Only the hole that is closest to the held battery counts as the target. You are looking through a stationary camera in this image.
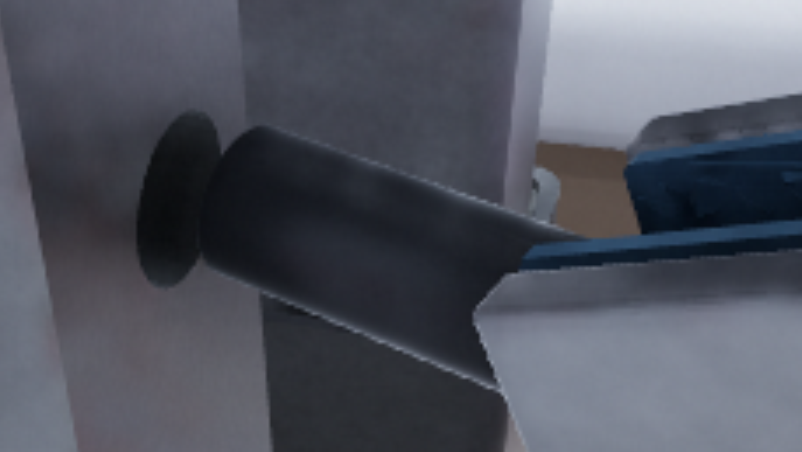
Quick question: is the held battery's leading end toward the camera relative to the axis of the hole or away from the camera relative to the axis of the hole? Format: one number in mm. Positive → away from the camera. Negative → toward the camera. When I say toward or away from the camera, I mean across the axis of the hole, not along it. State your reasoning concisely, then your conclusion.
Leading end at (226, 192), hole at (180, 200)
Gap along the axis ≈ 2.9 mm
Pushed straight in, it lands at (197, 186)
Its miss has a component of 13.9 px away from the camera
Scale that way ≈ 4.61 px/mm
Offset = 13.9 / 4.61 = 3.0 mm
Final answer: 3.0

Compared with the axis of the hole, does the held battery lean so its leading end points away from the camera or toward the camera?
Away

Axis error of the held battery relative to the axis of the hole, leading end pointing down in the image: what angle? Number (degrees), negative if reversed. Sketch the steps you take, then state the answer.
Leading end at (226, 192)
20 mm back along its center line: (422, 268)
If it were straight, that would be at (437, 235)
The difference has a component of 34.8 px down in the image
At about 11.83 px/mm, that's 34.8 / 11.83 = 2.9 mm
Its back end leans asin(2.9 / 20) = 8° that way, so its leading end points up in the image
Final answer: -8

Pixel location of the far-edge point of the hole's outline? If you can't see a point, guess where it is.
(217, 207)

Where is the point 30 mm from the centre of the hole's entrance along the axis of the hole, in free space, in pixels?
(507, 269)

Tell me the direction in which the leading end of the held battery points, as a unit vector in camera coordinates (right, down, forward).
[-0.79, -0.36, 0.50]

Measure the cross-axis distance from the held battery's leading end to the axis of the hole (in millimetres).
3.4 mm
